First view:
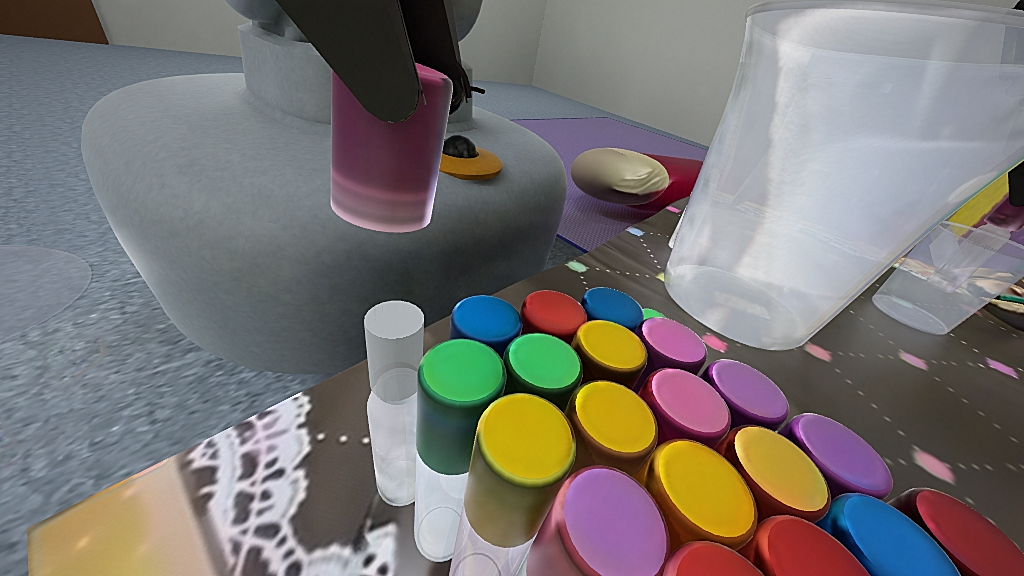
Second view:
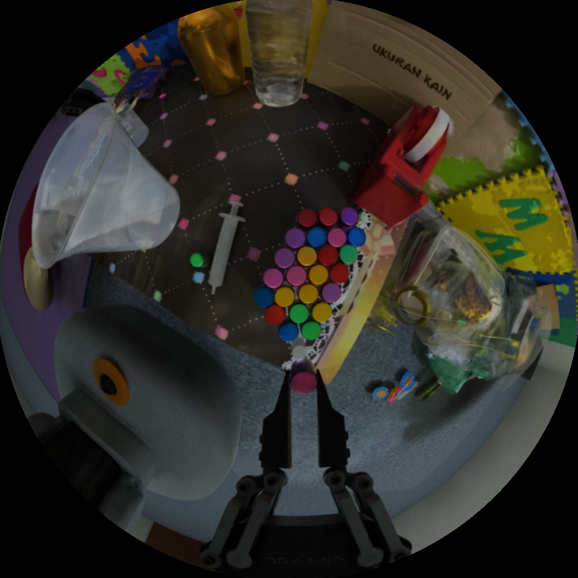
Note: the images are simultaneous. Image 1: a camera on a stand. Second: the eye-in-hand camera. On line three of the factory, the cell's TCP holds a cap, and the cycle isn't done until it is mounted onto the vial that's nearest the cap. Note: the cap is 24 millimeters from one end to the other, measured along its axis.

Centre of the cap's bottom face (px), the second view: (302, 368)
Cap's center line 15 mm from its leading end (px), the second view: (303, 377)
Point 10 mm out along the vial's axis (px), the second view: (300, 357)
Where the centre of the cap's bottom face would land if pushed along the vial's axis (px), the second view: (299, 354)
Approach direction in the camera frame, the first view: [-0.17, 0.80, 0.58]
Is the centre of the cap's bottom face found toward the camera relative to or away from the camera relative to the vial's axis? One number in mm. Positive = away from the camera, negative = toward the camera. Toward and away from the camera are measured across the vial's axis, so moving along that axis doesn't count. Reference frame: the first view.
0.9
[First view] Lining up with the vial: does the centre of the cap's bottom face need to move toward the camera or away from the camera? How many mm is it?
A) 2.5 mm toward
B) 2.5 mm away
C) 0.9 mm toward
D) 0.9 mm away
C
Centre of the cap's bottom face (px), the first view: (383, 209)
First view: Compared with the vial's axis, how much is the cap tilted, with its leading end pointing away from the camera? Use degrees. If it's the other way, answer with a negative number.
0
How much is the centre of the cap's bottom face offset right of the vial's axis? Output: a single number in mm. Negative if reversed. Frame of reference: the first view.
-1.5
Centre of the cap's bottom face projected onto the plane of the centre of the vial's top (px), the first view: (387, 316)
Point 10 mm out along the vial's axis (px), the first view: (393, 281)
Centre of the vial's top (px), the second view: (299, 352)
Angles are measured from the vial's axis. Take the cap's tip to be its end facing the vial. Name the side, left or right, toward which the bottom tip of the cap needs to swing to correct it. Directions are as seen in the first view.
right
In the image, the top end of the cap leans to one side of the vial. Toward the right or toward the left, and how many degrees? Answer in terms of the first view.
Toward the right, 7°
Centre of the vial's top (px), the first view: (395, 318)
